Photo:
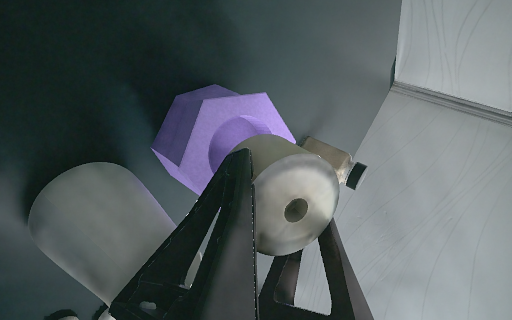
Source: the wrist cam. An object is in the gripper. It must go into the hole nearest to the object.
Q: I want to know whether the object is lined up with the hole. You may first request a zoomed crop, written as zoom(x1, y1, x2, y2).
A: zoom(150, 40, 360, 250)
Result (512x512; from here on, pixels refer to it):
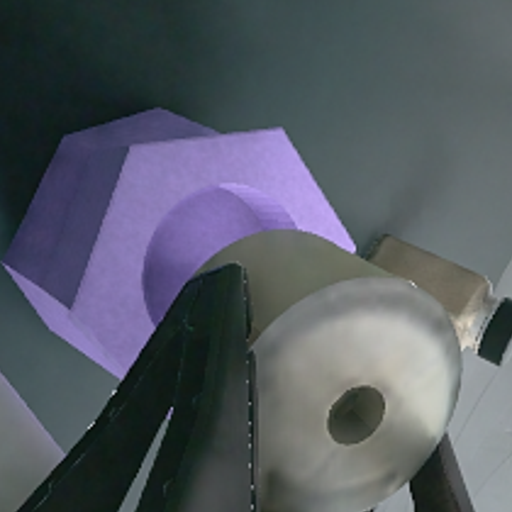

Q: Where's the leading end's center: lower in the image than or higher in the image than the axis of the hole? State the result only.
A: Lower

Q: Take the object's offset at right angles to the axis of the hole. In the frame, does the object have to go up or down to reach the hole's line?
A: It has to go up in the frame.

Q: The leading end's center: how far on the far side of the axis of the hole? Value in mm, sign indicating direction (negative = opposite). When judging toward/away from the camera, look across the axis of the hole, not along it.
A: -4.5

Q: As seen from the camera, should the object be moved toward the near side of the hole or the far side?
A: far

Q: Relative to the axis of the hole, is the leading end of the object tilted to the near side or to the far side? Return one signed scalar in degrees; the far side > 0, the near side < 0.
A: 0

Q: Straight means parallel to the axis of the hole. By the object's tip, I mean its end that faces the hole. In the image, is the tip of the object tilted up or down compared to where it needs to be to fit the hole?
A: up

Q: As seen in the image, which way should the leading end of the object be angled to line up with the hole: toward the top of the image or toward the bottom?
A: bottom

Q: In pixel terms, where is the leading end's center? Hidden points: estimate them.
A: x=271, y=336

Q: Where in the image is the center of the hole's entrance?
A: x=229, y=275

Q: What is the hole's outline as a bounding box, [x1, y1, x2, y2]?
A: [142, 183, 306, 364]

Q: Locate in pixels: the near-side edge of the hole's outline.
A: x=147, y=245

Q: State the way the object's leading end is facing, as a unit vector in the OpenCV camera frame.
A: [-0.40, -0.34, 0.85]

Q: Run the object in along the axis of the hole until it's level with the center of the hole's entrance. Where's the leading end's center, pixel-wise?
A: x=202, y=307

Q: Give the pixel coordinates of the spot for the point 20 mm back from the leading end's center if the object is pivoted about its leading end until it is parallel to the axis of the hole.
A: x=321, y=357
